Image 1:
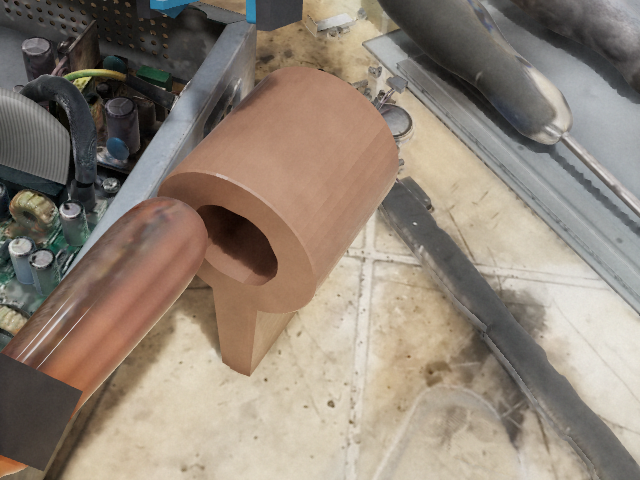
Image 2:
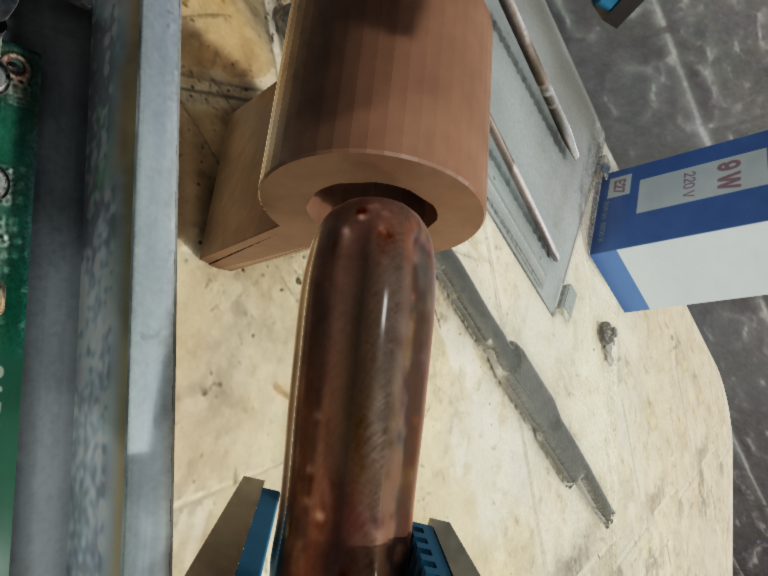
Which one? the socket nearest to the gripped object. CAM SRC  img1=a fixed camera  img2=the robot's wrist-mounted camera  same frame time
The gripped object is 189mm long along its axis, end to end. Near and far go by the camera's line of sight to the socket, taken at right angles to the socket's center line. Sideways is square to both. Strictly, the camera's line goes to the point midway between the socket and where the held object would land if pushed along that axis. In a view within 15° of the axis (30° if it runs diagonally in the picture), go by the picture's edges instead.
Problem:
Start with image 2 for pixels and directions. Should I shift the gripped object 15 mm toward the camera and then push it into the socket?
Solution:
Not yet. That move goes the wrong way. Shift the gripped object 15 mm away from the camera. Then push it straight in.
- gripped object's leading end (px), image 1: [186, 216]
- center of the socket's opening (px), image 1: [232, 246]
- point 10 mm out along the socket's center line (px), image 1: [211, 271]
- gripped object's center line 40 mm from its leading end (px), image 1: [85, 329]
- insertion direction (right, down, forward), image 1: [0.49, -0.65, 0.59]
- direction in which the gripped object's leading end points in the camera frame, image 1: [0.48, -0.66, 0.58]
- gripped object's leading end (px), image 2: [376, 206]
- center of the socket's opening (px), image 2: [371, 213]
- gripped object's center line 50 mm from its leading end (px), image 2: [349, 470]
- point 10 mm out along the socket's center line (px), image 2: [367, 254]
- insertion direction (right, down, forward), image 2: [0.09, -0.94, 0.34]
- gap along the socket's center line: 6 mm
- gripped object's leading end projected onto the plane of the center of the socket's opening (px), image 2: [379, 179]
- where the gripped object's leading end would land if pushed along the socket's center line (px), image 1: [199, 201]
